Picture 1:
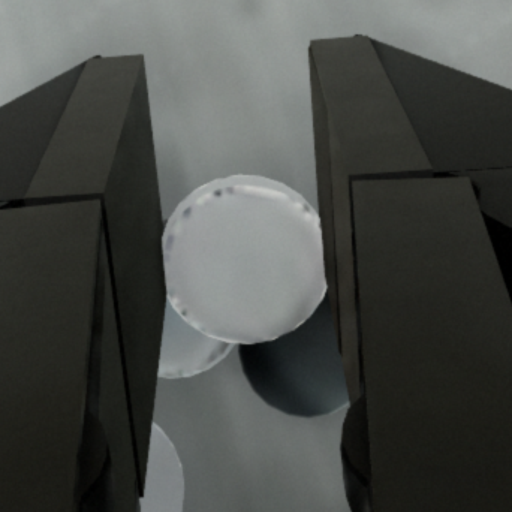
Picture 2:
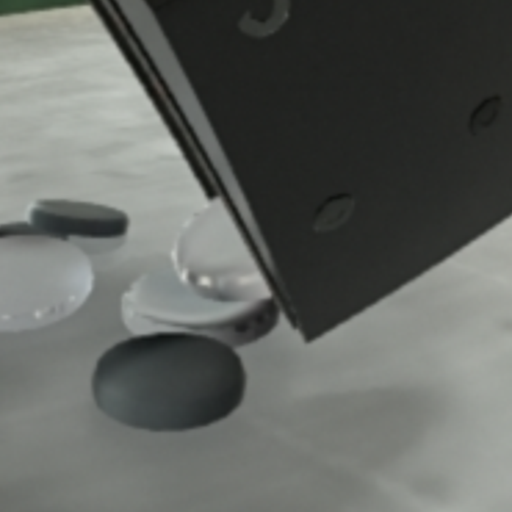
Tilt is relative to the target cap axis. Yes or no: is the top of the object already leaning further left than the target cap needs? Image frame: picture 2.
yes
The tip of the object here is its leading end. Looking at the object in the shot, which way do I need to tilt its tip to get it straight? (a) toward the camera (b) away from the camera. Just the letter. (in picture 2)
a
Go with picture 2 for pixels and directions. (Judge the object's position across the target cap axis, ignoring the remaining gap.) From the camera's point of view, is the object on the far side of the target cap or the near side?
The near side
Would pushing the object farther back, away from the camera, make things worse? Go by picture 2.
No
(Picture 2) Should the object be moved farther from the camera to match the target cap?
Yes
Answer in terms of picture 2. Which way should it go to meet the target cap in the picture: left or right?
Left
